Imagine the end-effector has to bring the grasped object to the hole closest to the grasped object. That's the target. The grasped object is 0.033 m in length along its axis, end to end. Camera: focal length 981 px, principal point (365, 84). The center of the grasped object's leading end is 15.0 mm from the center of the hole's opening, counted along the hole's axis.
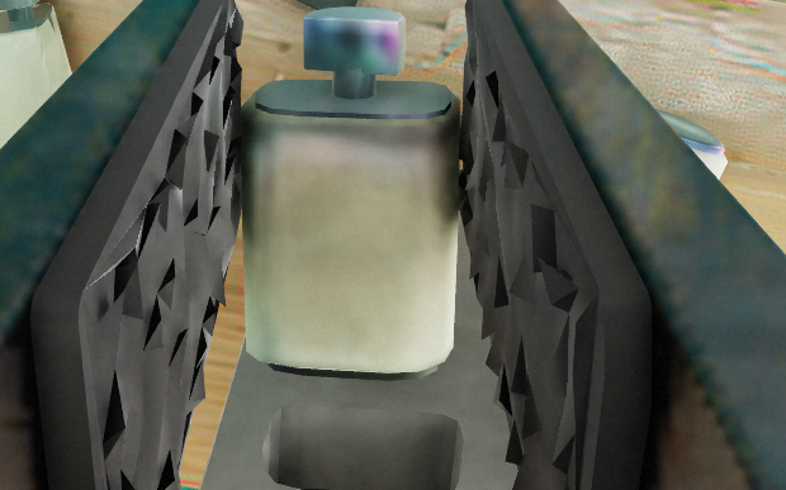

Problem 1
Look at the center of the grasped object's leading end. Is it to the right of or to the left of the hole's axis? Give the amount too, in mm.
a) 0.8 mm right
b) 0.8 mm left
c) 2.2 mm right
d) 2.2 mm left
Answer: d
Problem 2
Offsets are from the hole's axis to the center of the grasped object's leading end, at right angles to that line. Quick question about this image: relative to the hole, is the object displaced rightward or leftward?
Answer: It's displaced leftward.
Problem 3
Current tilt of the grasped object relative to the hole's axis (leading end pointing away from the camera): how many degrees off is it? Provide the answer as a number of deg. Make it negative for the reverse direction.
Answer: -4
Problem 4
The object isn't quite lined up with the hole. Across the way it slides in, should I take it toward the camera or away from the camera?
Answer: away
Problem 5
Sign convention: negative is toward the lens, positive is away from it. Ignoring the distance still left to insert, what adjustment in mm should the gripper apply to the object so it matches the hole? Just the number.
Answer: 4.1
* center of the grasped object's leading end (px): (350, 351)
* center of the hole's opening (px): (364, 449)
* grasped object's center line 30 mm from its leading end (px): (353, 54)
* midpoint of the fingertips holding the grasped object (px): (351, 98)
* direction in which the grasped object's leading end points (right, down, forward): [-0.01, 0.97, 0.26]
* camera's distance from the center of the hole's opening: 11.2 cm
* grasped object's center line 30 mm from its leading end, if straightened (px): (372, 61)
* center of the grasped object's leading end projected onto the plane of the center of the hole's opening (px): (341, 474)
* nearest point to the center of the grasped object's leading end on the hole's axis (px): (374, 329)
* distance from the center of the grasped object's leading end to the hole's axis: 4.7 mm
